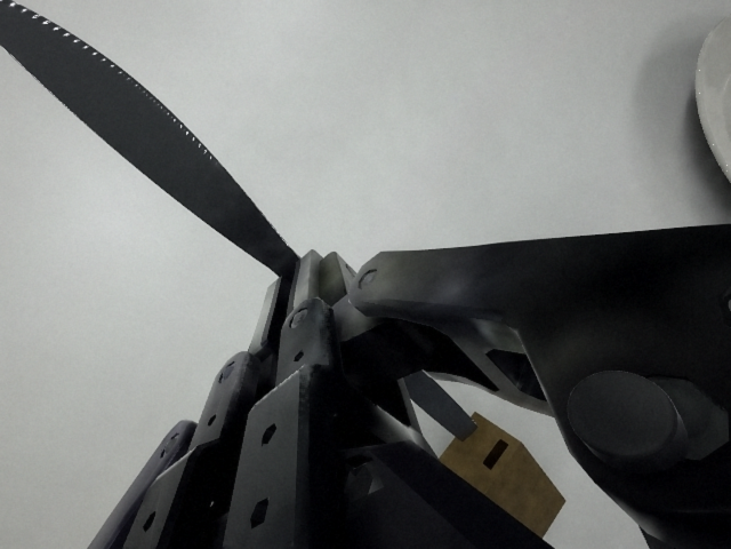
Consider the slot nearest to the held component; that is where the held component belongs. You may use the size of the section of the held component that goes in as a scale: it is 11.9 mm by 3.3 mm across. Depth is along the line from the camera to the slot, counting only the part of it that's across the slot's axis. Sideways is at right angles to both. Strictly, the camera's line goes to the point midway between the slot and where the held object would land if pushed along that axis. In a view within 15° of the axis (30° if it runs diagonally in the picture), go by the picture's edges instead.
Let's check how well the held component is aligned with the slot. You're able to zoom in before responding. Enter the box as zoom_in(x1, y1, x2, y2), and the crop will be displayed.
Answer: zoom_in(410, 380, 540, 510)
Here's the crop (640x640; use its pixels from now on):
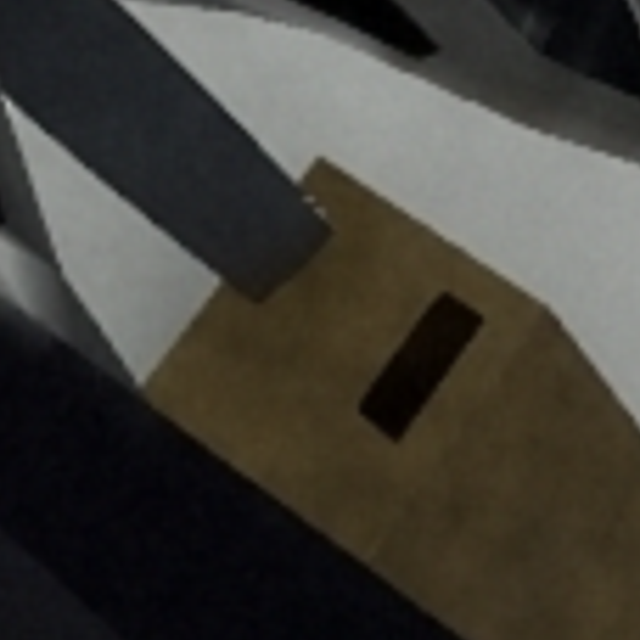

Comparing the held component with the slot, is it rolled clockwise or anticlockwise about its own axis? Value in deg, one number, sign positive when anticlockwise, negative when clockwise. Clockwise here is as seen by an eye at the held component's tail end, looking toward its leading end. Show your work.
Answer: Across its leading end, its midline runs from (249, 296) to (330, 220)
Matched to the slot, that would run from (258, 306) to (321, 212)
So it's rolled about 15° clockwise
Final answer: -15

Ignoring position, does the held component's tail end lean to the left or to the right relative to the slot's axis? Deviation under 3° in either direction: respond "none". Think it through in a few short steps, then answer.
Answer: Leading end at (290, 258)
30 mm back along its center line: (96, 81)
If it were straight, that would be at (126, 67)
The difference has a component of 32.0 px to the left
At about 11.9 px/mm, that's 32.0 / 11.9 = 2.7 mm
Its tail end leans asin(2.7 / 30) = 5° that way, so its leading end points to the right
Final answer: Left

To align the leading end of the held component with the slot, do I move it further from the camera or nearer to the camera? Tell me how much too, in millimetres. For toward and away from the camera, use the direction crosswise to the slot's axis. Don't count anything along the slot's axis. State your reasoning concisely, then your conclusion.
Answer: Leading end at (290, 258), slot at (420, 364)
Gap along the axis ≈ 12.0 mm
Pushed straight in, it lands at (348, 327)
Its miss has a component of 75.3 px further from the camera
Scale that way ≈ 10.57 px/mm
Offset = 75.3 / 10.57 = 7.1 mm
Final answer: Nearer, 7.1 mm

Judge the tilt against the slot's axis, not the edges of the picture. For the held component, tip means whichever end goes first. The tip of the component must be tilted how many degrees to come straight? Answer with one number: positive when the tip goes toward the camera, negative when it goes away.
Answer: -2°

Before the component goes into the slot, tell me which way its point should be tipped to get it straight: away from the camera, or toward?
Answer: Away
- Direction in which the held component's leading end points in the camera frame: [0.66, 0.67, 0.35]
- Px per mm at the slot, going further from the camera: 11.0
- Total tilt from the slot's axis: 6°
